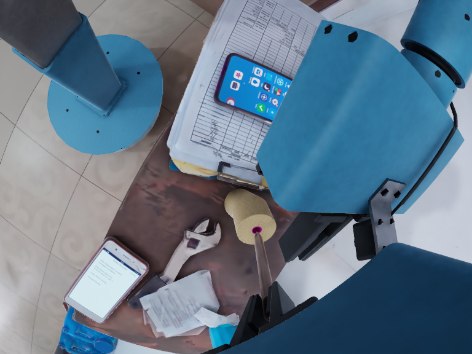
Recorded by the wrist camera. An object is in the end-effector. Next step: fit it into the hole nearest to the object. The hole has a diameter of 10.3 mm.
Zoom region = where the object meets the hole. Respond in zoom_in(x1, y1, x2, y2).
zoom_in(200, 180, 300, 280)
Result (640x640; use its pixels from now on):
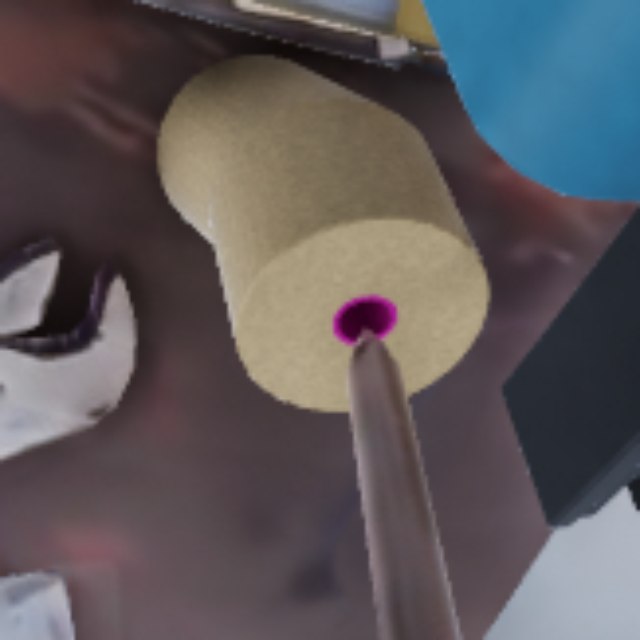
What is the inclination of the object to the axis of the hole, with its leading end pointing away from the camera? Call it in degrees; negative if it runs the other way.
+21
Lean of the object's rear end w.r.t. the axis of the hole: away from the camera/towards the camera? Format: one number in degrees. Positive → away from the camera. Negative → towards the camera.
-21
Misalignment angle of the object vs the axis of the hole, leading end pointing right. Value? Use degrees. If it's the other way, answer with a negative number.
+3
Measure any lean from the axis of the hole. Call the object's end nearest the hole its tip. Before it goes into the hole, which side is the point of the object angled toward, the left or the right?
It's angled toward the right.
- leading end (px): (365, 329)
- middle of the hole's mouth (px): (365, 320)
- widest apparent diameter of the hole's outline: 55 px
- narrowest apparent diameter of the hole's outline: 39 px
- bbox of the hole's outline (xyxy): [338, 300, 391, 341]
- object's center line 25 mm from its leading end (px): (375, 386)
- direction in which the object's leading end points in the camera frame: [0.02, -0.15, 0.99]
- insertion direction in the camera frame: [-0.15, -0.46, 0.88]
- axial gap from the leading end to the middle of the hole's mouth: 2 mm
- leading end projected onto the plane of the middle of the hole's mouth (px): (363, 322)
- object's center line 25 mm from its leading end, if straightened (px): (396, 423)
